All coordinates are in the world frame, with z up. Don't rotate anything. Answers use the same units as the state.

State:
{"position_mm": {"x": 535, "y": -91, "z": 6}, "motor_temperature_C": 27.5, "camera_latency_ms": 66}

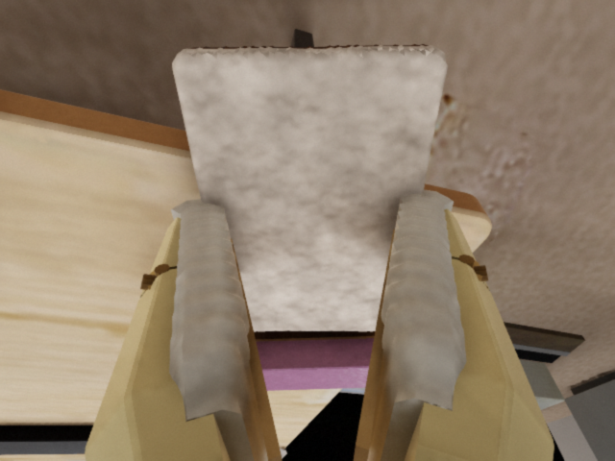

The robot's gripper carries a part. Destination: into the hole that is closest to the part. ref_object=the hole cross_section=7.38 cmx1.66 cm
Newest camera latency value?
66 ms
